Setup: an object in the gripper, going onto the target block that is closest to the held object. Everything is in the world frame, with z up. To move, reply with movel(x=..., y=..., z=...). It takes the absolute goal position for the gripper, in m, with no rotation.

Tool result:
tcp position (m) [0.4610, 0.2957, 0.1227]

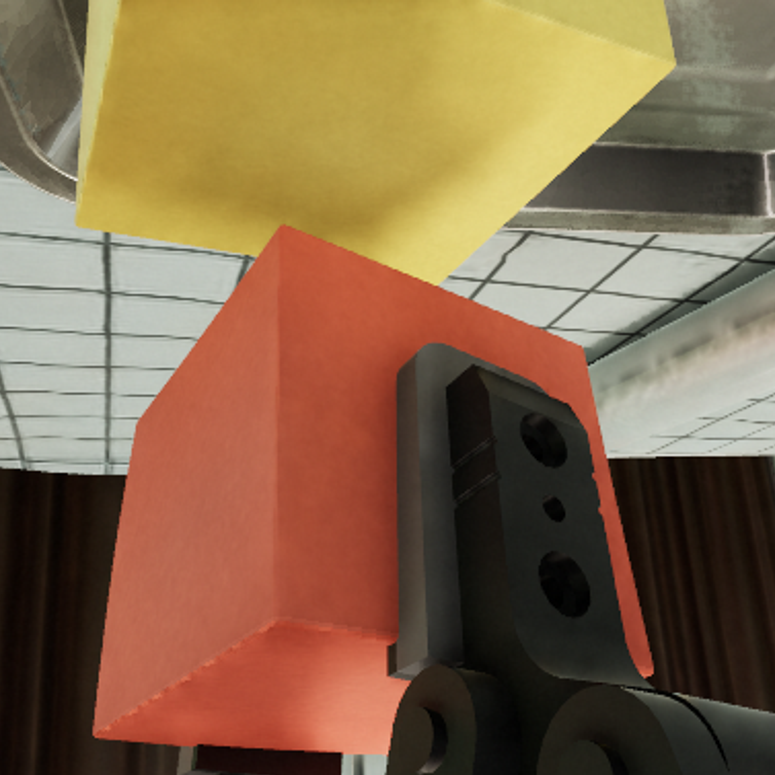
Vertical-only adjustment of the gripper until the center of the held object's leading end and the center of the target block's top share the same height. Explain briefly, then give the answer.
Now at [0.4610, 0.2957, 0.1227]
Move by [0.0000, 0.0000, -0.0319]
x: 0.4610 + 0.0000 = 0.4610
y: 0.2957 + 0.0000 = 0.2957
z: 0.1227 - 0.0319 = 0.0908
Final answer: movel(x=0.4610, y=0.2957, z=0.0908)

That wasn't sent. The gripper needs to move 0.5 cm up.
movel(x=0.4610, y=0.2957, z=0.1277)
